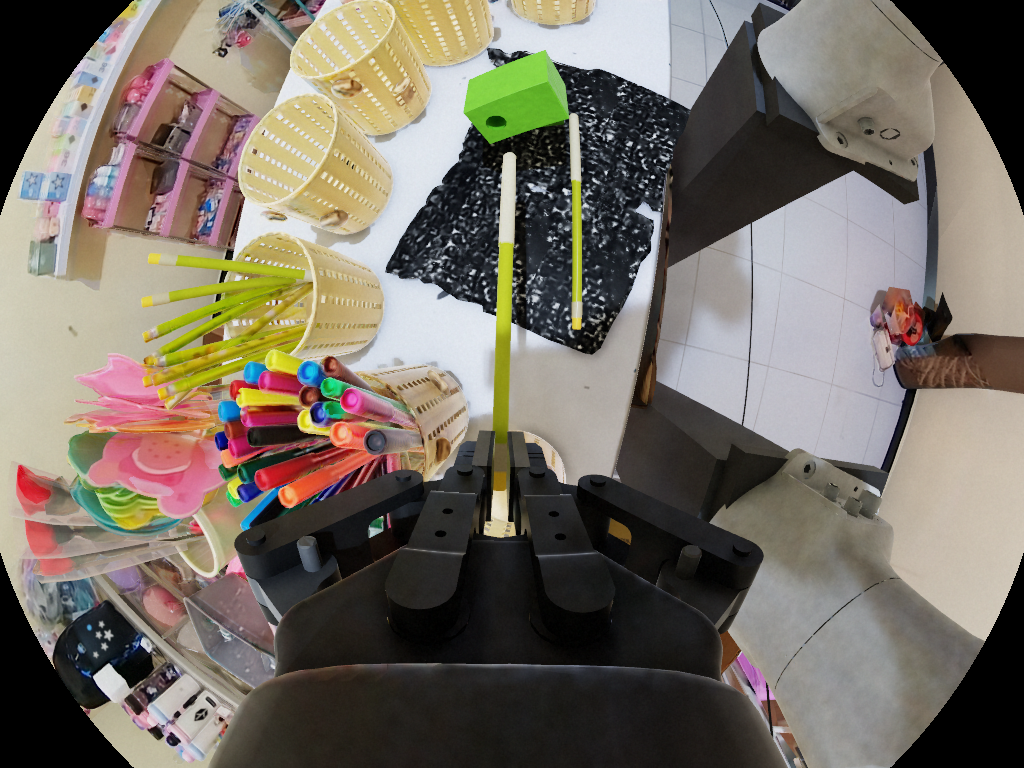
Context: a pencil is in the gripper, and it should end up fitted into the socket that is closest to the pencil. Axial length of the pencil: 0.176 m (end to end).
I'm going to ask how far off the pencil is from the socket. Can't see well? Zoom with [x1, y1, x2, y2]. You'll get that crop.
[450, 110, 560, 220]
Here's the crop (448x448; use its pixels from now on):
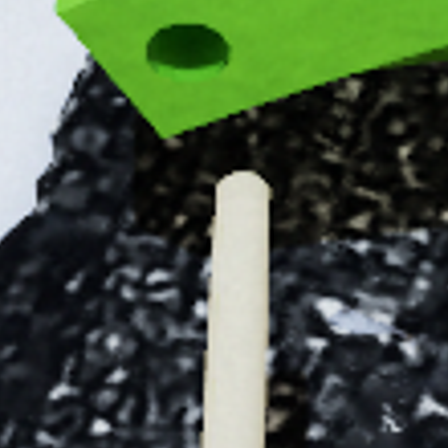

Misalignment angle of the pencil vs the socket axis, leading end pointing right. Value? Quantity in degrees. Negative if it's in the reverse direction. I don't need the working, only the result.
0

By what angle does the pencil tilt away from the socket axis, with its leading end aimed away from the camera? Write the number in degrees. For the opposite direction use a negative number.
+1

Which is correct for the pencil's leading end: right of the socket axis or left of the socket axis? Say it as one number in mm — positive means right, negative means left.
+9.0

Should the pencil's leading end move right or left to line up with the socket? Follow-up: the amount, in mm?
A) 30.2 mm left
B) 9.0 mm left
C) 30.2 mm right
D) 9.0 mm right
B
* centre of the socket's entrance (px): (187, 53)
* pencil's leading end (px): (243, 184)
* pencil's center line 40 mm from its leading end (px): (234, 401)
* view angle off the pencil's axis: 44°
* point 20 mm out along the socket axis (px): (181, 138)
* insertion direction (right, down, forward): [0.02, -0.99, 0.17]
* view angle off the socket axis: 40°
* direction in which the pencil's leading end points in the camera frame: [0.02, -0.98, 0.18]
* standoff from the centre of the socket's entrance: 29.6 mm
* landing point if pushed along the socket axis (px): (248, 54)
